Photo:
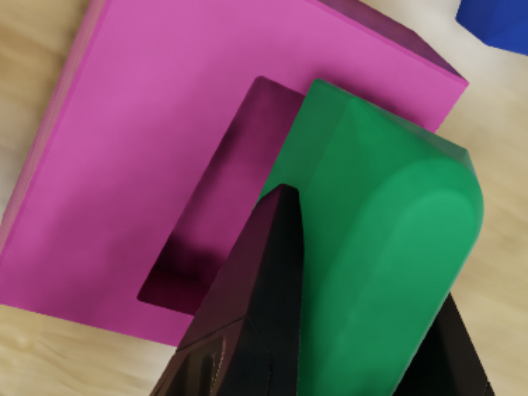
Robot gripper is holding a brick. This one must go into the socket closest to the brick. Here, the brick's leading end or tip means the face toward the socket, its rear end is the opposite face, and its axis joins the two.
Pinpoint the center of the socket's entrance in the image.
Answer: (254, 219)
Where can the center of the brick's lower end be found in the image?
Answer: (310, 229)
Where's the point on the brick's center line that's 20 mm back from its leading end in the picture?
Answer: (347, 266)
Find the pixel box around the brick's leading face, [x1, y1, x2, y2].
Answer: [195, 75, 424, 357]
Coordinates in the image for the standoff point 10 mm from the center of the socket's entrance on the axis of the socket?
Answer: (261, 242)
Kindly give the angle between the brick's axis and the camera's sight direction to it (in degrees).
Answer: 32.8
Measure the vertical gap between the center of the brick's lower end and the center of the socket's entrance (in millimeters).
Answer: 9.5
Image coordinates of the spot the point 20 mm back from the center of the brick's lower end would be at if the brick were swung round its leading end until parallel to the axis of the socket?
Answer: (332, 283)
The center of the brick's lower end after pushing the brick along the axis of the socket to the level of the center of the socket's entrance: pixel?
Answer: (302, 207)
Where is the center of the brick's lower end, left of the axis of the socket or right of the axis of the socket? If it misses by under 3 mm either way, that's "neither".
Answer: right
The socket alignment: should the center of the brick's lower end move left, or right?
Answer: left
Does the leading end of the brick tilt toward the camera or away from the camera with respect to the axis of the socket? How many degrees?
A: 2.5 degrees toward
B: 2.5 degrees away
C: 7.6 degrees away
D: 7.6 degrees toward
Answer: C
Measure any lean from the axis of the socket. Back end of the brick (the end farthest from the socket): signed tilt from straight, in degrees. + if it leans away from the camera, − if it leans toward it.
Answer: -7.6°
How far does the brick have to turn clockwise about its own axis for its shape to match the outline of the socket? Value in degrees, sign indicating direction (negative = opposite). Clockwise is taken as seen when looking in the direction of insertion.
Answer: -0.4
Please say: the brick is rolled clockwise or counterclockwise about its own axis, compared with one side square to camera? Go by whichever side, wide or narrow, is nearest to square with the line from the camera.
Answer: counterclockwise
